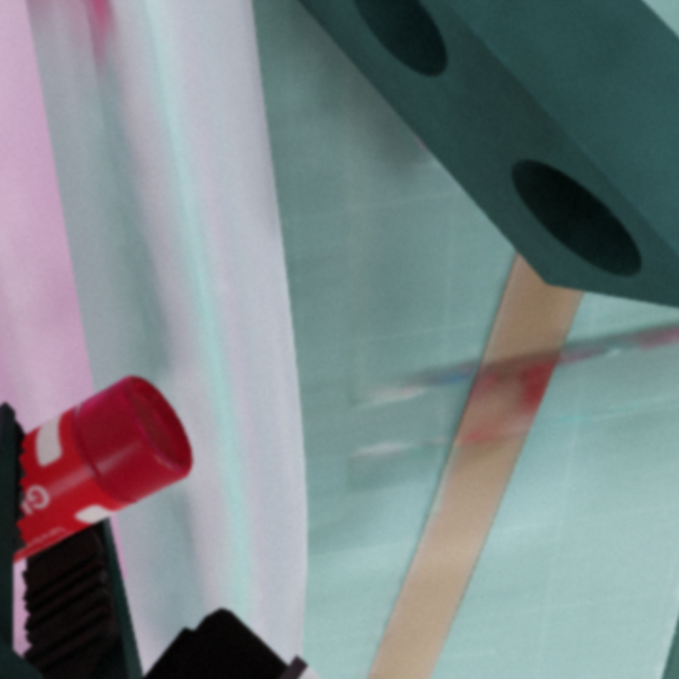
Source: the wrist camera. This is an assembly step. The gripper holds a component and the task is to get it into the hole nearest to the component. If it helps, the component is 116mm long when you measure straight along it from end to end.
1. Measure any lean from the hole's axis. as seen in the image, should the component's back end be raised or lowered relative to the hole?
it should be lowered.
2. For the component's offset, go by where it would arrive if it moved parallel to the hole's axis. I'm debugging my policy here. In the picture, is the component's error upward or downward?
Upward
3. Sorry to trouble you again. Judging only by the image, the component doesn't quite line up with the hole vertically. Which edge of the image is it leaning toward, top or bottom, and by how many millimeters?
Top, 11.9 mm
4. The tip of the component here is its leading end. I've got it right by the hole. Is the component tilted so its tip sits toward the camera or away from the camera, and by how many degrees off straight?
Tip toward the camera, 4°
